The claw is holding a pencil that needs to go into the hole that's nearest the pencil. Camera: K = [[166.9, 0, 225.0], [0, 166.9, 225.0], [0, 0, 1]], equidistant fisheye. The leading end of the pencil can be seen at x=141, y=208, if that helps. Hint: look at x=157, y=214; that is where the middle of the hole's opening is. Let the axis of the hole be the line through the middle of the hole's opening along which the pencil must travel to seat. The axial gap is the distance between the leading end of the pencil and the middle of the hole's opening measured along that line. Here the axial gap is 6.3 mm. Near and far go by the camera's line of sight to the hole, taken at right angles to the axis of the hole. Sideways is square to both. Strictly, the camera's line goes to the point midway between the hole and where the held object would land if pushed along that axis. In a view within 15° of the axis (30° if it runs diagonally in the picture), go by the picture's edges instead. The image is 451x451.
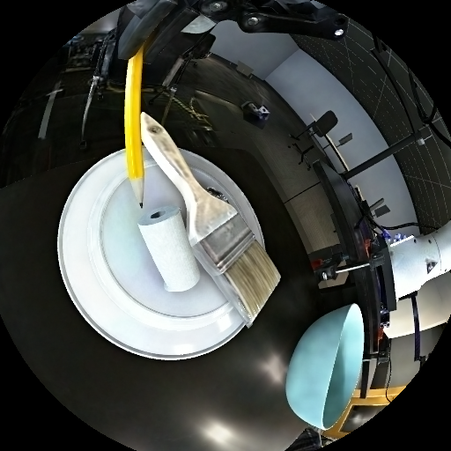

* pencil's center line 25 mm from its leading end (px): x=134, y=152
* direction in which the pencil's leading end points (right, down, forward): [0.07, 0.94, 0.34]
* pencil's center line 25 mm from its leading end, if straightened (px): x=125, y=154
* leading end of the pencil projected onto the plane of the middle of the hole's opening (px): x=146, y=220
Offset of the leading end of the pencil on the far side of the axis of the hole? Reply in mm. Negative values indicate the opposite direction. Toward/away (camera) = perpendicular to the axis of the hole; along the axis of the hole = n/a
-2.2
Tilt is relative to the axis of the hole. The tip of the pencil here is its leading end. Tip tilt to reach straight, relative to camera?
5° away from the camera.
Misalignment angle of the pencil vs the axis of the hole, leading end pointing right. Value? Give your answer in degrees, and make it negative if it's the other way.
-9
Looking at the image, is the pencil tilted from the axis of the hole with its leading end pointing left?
yes
